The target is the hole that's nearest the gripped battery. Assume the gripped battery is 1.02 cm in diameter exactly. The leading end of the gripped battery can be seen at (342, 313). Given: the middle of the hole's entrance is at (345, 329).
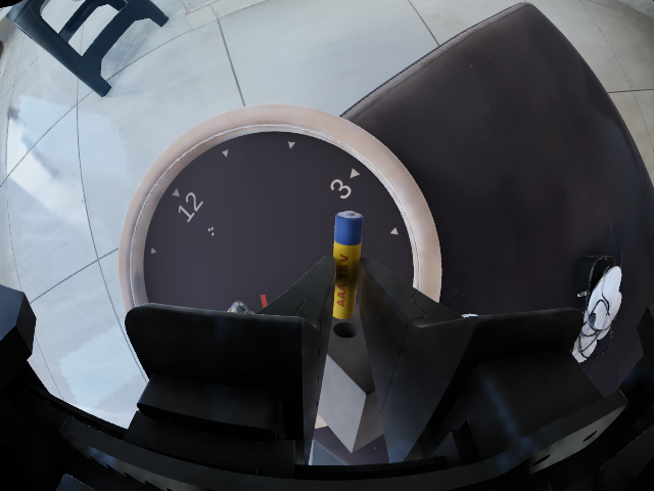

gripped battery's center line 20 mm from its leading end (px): (345, 271)
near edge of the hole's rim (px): (345, 338)
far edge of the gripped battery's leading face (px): (342, 306)
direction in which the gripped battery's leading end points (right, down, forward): [-0.04, 0.93, 0.37]
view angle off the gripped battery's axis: 55 deg
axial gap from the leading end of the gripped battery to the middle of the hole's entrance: 6.7 mm
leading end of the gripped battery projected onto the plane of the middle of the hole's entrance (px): (340, 325)
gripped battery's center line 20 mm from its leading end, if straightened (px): (345, 271)
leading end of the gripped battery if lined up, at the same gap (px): (347, 317)
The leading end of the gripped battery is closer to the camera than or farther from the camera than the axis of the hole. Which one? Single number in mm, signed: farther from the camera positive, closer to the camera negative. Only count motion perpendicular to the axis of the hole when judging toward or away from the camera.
2.9
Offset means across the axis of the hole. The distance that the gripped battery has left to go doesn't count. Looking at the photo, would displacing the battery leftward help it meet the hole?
No
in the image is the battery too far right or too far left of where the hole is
too far left
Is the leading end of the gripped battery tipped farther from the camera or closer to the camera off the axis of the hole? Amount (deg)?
0 deg
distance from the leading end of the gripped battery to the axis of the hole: 3.8 mm
